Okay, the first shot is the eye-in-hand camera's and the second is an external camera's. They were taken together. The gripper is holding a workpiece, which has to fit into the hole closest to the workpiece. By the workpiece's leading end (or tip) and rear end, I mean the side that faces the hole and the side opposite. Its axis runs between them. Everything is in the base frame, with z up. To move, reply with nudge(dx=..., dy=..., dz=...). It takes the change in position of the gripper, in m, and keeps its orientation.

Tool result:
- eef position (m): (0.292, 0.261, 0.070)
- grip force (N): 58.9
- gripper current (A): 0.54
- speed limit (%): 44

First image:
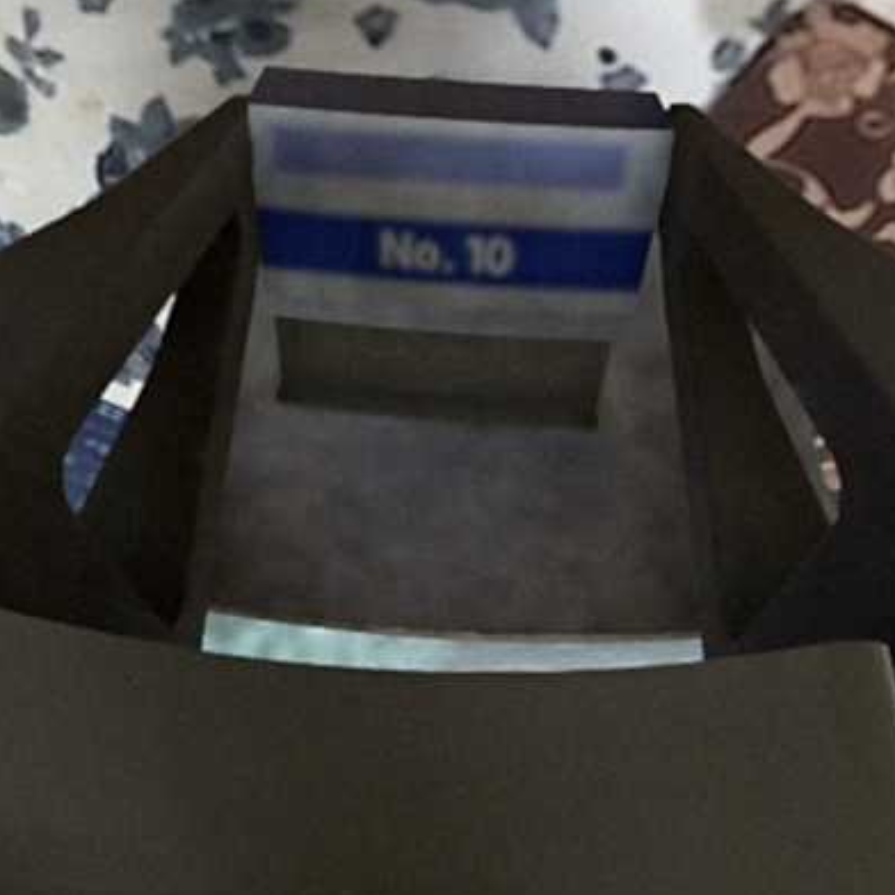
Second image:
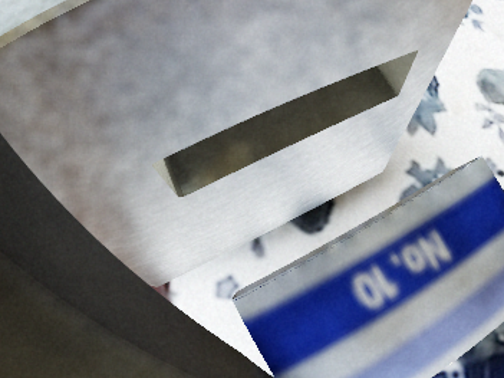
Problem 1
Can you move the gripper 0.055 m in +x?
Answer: nudge(dx=0.055, dy=0.000, dz=0.000)
